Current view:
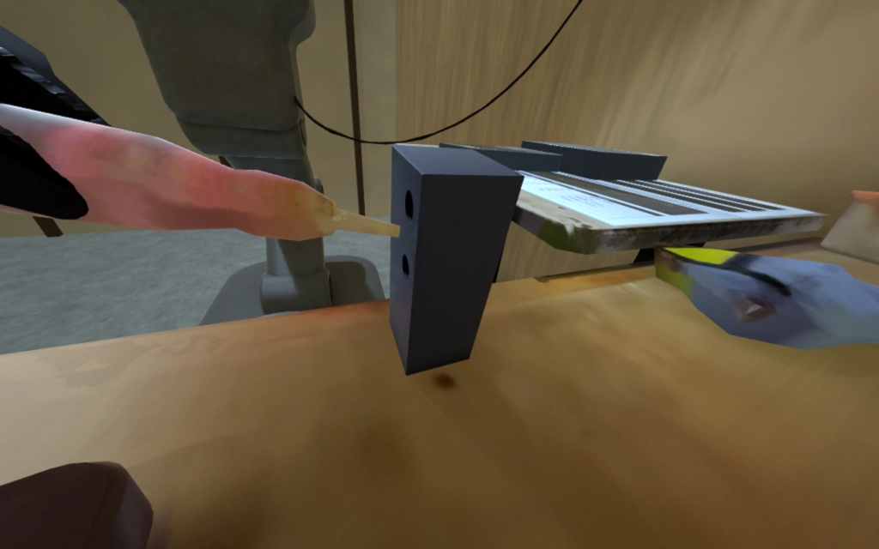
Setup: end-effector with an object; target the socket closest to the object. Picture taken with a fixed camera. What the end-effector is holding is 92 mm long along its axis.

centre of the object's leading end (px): [399, 231]
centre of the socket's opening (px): [408, 206]
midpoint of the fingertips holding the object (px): [132, 199]
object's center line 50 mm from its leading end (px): [207, 199]
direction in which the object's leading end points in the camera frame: [0.96, 0.12, 0.25]
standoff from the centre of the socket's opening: 3.0 mm
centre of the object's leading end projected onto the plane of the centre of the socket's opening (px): [409, 230]
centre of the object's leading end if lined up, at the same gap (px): [398, 206]
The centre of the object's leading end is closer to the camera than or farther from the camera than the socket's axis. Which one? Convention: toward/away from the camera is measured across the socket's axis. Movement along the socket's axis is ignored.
farther
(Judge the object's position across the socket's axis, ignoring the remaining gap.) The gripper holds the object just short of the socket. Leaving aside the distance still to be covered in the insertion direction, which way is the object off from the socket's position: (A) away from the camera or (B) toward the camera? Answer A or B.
A
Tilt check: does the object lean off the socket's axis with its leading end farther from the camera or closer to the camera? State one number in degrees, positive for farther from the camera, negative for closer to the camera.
-9.6
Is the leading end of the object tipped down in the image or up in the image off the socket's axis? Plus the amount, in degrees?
down, 12.5°
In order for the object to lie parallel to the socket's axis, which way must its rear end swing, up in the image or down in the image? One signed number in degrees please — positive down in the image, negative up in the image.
+12.5
